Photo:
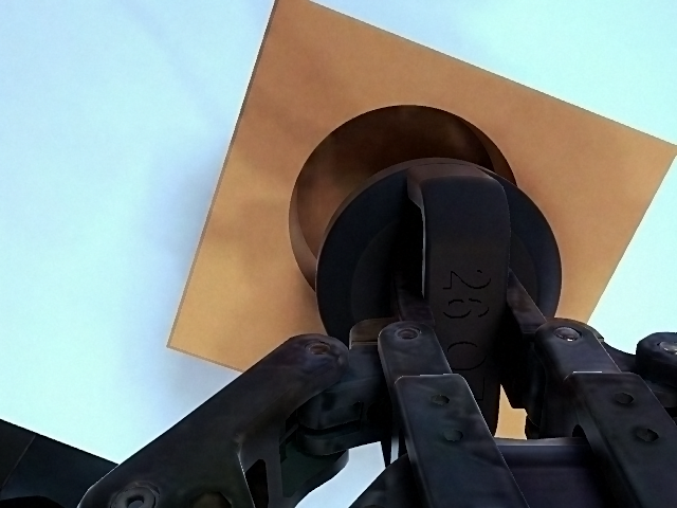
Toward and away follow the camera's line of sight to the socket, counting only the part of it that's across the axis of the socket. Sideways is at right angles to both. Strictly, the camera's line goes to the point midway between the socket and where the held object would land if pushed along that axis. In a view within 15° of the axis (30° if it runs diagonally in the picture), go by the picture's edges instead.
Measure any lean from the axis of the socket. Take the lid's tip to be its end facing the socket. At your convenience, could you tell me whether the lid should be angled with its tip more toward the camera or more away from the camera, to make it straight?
Toward
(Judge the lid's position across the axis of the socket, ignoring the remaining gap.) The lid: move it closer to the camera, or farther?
Closer
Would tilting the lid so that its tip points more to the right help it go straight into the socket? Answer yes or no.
yes
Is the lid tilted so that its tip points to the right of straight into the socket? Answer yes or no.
no
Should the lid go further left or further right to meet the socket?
left
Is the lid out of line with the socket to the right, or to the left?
right
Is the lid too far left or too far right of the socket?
right
